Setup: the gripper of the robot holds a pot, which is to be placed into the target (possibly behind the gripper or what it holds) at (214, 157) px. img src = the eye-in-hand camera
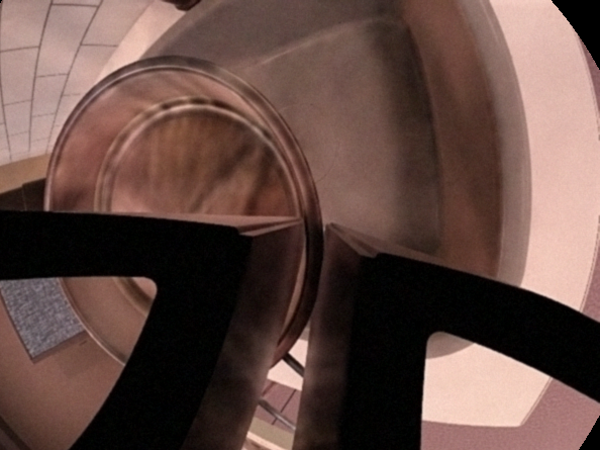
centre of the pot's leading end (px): x=183, y=224
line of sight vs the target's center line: 48°
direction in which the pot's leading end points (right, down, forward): [0.19, -0.24, 0.95]
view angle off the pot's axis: 34°
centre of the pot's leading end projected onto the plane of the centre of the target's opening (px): x=239, y=206
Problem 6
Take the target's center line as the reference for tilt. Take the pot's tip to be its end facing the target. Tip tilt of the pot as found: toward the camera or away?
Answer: As found, the tip is tilted 24° away from the camera.
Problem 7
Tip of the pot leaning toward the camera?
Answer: No
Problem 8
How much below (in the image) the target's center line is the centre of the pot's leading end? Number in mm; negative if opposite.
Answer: 24.2
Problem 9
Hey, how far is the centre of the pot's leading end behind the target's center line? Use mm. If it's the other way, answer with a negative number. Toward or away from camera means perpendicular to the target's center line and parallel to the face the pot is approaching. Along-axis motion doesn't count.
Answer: -10.7
